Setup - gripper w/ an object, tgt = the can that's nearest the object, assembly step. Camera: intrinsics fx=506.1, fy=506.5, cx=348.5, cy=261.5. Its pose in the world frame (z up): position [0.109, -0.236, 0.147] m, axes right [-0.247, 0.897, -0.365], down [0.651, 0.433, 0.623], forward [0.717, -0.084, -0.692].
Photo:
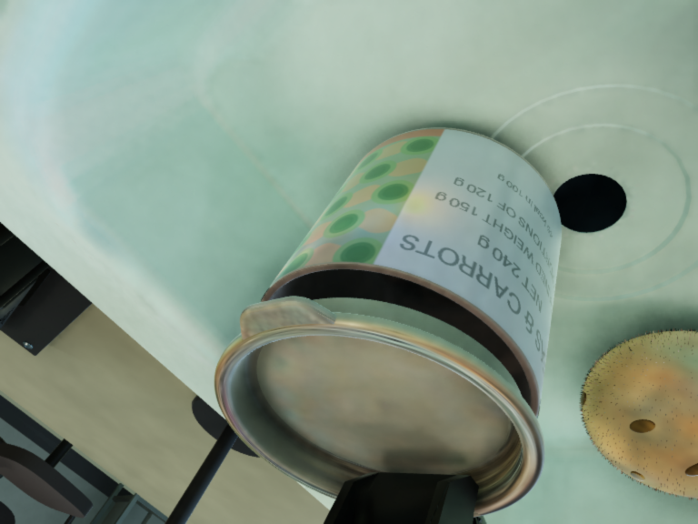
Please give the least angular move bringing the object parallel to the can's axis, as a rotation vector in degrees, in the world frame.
[6, 2, 0]
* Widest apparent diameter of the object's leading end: 287 px
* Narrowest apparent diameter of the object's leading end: 163 px
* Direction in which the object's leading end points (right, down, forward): [0.26, -0.64, 0.72]
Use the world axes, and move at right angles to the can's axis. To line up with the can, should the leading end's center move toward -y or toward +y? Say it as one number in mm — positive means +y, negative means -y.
0
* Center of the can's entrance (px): (385, 376)
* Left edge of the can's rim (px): (261, 322)
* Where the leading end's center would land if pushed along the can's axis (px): (385, 378)
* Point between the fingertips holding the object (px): (434, 491)
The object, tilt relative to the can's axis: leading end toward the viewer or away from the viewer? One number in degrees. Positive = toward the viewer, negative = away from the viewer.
-2
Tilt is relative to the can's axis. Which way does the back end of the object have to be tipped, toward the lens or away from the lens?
Away from the lens
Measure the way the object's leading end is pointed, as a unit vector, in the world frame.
[0.04, -0.10, -0.99]
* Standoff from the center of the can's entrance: 5 mm
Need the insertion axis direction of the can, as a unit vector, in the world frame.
[0.00, 0.00, -1.00]
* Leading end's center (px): (377, 398)
